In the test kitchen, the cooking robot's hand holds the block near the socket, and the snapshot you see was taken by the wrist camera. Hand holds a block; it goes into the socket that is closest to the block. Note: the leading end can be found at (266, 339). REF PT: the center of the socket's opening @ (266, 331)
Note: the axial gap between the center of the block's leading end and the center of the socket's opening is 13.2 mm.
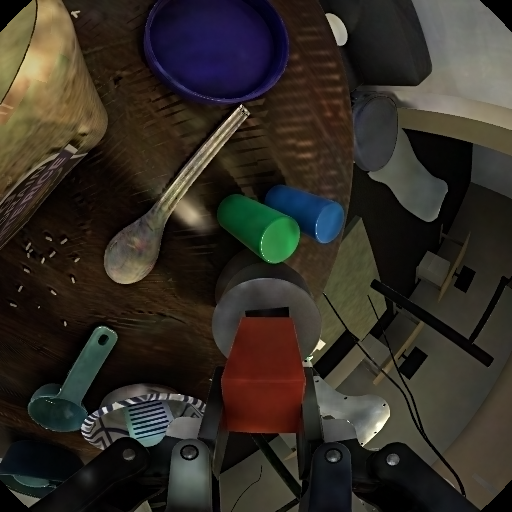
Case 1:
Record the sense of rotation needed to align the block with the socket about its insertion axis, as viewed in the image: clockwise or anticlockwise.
anticlockwise

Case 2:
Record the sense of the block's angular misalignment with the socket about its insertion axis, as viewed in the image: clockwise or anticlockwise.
clockwise

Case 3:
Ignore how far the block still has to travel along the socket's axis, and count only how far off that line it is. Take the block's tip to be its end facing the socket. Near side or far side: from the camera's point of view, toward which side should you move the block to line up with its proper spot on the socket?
Far side

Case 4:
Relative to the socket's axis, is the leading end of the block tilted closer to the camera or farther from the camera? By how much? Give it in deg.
5° farther

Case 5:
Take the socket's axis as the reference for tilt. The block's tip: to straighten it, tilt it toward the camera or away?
Toward, by 5°.
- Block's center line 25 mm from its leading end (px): (265, 362)
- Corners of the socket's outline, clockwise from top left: (238, 311), (290, 306), (293, 349), (245, 353)
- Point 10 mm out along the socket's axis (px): (266, 339)
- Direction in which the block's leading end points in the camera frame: [0.07, -0.13, 0.99]
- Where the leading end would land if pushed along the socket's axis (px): (267, 328)
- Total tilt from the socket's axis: 5°
